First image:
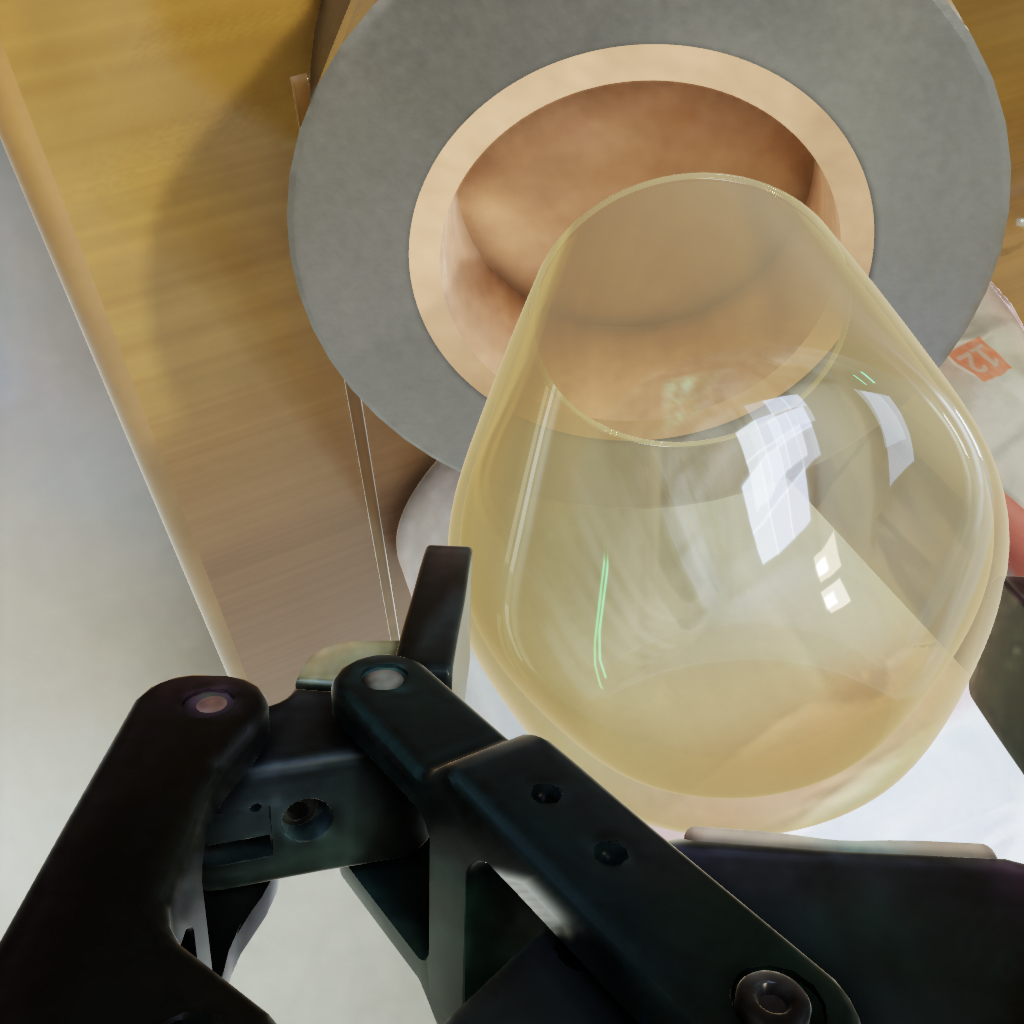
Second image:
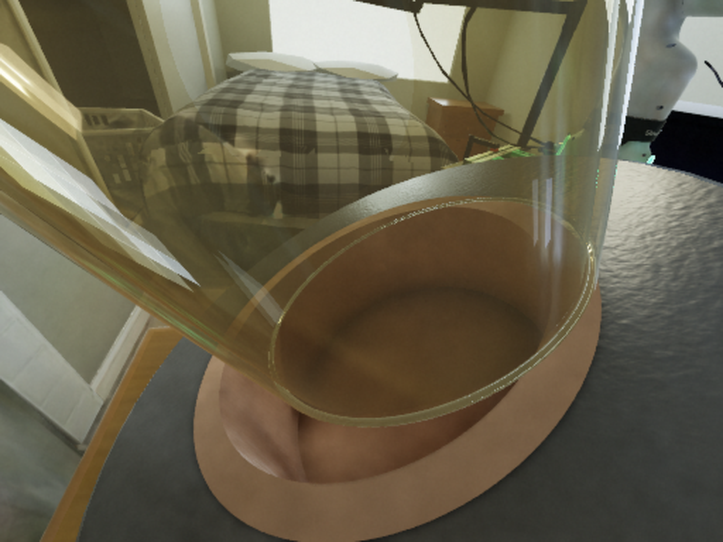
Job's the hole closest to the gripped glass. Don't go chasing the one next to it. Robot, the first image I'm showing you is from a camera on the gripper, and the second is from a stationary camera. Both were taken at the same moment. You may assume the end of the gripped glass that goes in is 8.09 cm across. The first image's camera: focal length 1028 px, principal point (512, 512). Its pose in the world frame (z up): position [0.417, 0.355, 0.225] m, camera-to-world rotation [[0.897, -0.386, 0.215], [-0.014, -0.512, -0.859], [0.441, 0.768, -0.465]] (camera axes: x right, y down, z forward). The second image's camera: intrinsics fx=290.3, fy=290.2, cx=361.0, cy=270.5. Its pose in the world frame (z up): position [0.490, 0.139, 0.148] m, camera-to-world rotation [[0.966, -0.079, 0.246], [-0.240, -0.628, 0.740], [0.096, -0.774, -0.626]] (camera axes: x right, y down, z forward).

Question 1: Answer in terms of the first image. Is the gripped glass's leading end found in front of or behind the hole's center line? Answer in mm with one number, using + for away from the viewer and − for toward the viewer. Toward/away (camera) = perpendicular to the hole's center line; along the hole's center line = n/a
+10.2
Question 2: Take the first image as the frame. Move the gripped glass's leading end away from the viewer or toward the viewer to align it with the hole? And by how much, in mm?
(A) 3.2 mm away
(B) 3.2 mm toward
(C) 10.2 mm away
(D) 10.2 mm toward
D
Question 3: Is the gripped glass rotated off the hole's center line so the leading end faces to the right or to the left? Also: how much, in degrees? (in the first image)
Left, 1°
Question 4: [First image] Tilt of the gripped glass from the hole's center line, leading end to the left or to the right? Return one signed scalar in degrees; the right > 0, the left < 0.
-1
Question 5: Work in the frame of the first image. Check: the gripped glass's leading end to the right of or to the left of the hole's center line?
Right
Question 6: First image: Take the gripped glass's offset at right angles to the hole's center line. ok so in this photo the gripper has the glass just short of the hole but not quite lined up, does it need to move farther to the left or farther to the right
farther to the left
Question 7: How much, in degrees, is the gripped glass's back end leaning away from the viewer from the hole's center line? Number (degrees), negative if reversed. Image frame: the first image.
-4
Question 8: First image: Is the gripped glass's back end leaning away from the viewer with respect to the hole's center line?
No
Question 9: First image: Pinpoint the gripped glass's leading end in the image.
(686, 322)
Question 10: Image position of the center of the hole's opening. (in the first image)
(636, 274)
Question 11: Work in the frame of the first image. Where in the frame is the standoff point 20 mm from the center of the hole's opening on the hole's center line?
(639, 332)
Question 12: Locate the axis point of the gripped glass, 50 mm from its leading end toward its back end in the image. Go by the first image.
(706, 474)
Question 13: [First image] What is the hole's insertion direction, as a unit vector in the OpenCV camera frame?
[0.05, -0.74, 0.67]
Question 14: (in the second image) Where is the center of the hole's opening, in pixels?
(361, 295)
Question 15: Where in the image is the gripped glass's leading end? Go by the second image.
(403, 278)
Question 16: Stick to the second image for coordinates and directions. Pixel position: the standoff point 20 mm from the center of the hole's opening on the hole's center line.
(323, 233)
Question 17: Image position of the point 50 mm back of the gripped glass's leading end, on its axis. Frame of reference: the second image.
(279, 22)
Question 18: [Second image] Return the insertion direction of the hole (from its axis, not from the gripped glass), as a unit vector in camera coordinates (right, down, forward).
[0.43, 0.75, 0.50]
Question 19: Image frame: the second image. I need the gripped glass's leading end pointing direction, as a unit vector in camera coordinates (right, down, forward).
[0.44, 0.79, 0.44]
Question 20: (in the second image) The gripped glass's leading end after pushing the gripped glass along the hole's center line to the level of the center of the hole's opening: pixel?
(410, 293)
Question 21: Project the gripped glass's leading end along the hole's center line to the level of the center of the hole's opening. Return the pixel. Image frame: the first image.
(685, 308)
